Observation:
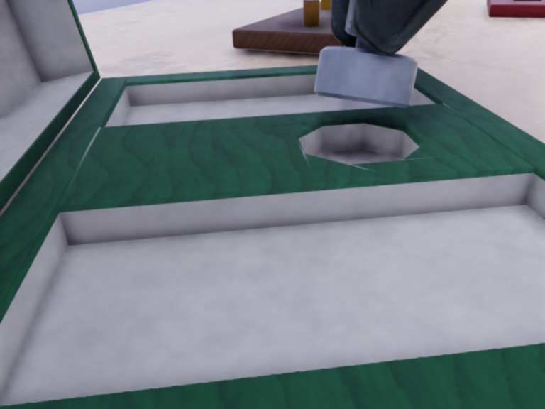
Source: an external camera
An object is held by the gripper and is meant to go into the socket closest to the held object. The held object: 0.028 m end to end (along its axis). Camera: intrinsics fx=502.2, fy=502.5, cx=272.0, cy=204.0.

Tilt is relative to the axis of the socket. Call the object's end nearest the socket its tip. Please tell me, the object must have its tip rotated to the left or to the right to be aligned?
To the right.

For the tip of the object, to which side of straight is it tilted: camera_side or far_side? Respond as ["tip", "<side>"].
["tip", "camera_side"]

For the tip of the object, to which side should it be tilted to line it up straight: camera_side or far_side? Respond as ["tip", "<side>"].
["tip", "far_side"]

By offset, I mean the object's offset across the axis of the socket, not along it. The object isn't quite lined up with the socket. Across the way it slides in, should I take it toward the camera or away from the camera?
toward

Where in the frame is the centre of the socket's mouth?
(357, 139)

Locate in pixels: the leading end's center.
(360, 101)

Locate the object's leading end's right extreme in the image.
(409, 108)

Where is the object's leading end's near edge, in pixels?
(362, 102)

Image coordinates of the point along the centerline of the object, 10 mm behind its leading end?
(367, 63)

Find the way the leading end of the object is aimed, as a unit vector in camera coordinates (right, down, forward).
[-0.14, 0.96, 0.22]

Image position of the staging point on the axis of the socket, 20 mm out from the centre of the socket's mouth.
(361, 60)

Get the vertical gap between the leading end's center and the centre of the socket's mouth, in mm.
6.7 mm

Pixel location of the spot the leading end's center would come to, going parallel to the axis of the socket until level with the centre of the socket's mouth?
(359, 125)

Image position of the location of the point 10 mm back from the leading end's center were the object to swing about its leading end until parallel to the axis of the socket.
(362, 64)
